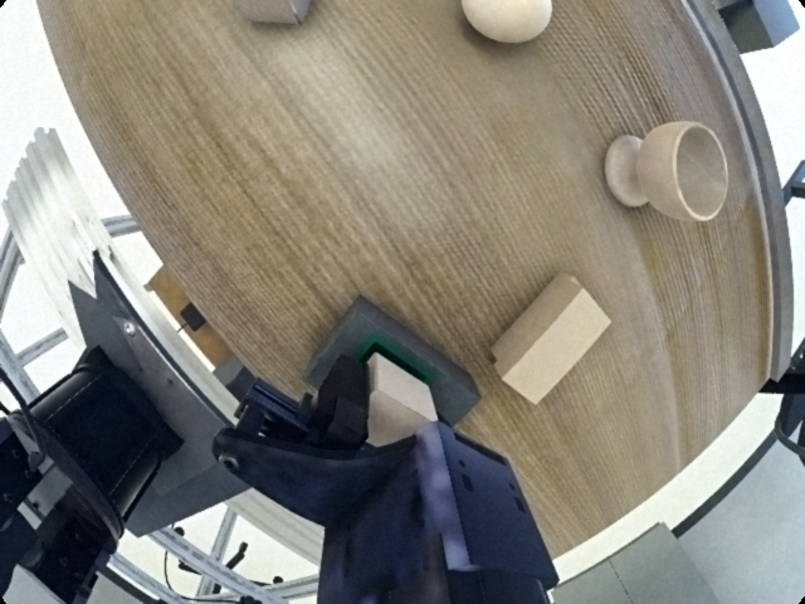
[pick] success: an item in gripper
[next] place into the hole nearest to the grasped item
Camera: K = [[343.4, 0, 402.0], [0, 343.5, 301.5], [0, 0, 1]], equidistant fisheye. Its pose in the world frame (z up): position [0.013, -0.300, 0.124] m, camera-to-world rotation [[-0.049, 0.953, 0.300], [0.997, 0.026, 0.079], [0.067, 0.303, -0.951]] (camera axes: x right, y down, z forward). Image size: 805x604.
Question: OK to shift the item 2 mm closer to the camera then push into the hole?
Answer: Not yet. That move goes the wrong way. Shift the item 2 mm farther from the camera. Then slide it straight in.
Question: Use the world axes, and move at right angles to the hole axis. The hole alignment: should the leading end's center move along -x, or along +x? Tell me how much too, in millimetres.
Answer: 2 mm +x
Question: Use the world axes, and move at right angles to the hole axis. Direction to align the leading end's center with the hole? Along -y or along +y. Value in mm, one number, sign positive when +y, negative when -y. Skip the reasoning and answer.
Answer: 0
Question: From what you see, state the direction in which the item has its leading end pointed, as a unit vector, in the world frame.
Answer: [0.02, -0.01, -1.00]
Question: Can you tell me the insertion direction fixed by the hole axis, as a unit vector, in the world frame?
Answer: [0.00, 0.00, -1.00]
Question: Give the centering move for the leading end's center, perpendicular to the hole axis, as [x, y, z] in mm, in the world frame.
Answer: [1.6, -0.4, 0.0]
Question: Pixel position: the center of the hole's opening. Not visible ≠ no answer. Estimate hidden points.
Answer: (381, 382)
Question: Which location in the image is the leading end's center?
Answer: (383, 392)
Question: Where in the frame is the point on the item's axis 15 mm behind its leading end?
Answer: (384, 412)
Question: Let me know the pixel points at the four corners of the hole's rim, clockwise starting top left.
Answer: (374, 340), (427, 377), (388, 418), (336, 386)
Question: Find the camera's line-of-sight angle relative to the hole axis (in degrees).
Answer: 31
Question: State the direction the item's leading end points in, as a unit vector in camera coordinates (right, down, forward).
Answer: [-0.08, -0.29, 0.95]
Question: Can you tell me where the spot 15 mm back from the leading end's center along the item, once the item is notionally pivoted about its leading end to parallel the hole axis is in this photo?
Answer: (384, 412)
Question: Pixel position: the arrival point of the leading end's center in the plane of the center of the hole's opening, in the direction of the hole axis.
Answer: (382, 379)
